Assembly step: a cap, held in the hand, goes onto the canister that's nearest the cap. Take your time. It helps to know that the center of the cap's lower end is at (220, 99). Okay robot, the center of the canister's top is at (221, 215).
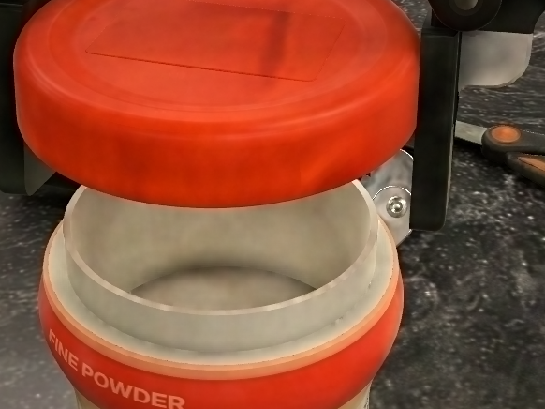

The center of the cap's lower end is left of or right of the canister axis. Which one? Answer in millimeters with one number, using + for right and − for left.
0
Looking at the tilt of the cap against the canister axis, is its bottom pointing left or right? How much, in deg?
1° right
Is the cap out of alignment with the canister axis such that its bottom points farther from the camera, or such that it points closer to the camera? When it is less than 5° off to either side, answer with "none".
none
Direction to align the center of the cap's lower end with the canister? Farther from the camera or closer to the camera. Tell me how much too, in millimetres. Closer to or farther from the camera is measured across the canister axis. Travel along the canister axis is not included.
8 mm farther
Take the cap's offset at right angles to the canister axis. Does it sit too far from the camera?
No.
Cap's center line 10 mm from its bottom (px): (218, 50)
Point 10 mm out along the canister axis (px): (221, 173)
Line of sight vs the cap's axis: 62°
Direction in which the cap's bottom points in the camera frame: [-0.01, 0.84, 0.54]
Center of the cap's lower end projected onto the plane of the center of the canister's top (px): (221, 237)
